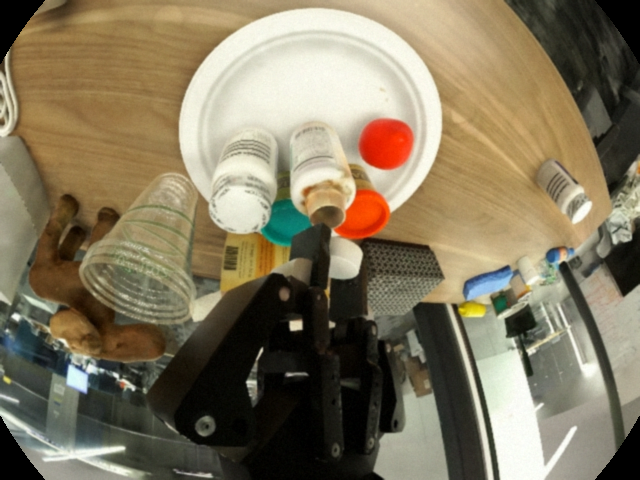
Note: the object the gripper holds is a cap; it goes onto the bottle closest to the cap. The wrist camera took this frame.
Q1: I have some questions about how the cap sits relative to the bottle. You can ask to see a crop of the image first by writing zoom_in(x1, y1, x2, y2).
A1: zoom_in(270, 180, 380, 290)
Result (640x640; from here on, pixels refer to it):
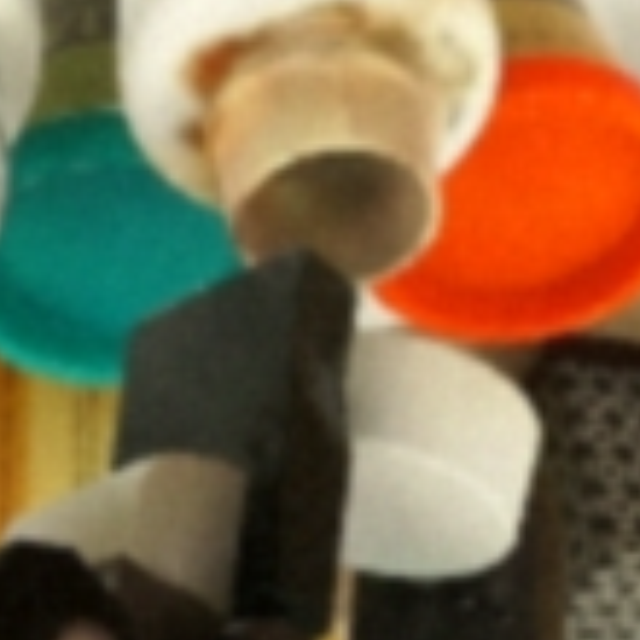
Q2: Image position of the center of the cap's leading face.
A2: [396, 408]
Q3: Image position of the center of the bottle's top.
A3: [336, 221]
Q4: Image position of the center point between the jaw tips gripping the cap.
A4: [358, 389]
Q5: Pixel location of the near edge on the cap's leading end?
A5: [378, 326]
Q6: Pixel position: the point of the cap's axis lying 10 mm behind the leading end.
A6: [373, 502]
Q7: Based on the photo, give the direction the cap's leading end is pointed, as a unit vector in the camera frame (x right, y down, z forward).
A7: [0.24, -0.82, 0.51]
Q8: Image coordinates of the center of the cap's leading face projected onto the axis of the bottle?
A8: [360, 373]
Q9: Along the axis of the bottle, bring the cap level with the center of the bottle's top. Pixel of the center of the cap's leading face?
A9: [370, 258]
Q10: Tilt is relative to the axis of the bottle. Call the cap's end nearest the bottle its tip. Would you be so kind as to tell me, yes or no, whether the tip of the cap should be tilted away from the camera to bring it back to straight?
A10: Yes
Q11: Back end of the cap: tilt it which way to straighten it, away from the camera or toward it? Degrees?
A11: Toward the camera, 6°
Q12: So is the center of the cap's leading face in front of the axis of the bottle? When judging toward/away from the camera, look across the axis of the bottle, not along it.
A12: no
